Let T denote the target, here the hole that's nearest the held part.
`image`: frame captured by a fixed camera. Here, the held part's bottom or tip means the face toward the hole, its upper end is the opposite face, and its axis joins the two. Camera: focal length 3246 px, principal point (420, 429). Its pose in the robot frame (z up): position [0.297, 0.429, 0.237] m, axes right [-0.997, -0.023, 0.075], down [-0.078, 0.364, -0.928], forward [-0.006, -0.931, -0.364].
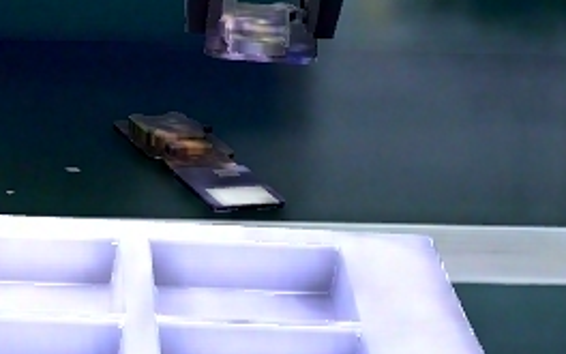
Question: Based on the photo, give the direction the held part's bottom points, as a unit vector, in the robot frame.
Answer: [0.01, -0.02, -1.00]
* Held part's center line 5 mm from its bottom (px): (262, 16)
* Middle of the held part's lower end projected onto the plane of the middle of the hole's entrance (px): (247, 261)
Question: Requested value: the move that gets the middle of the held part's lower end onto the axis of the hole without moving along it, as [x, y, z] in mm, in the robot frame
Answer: [-1.7, 12.4, 0.0]
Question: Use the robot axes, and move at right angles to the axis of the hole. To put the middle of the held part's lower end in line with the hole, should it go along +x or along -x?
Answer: -x
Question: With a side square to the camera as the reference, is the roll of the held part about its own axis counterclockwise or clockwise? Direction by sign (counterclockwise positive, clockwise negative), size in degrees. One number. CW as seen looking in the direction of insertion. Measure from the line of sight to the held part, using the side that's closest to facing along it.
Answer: 1
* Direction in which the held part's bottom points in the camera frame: [-0.09, 0.92, 0.39]
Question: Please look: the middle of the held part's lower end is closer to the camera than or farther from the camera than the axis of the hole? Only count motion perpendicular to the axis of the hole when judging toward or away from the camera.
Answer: Farther
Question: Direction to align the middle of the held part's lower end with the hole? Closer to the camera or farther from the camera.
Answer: Closer
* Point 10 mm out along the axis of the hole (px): (253, 238)
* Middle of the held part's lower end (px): (260, 37)
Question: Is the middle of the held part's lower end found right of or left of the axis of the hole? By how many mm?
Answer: Left, 1 mm
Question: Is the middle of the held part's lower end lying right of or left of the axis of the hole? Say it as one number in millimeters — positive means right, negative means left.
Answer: -1
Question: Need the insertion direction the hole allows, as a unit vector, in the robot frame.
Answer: [0.00, 0.00, -1.00]
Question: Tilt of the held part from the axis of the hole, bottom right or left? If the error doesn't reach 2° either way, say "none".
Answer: none
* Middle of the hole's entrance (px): (250, 277)
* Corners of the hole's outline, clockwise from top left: (147, 237), (340, 244), (360, 320), (154, 313)
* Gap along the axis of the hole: 56 mm
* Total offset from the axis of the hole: 13 mm
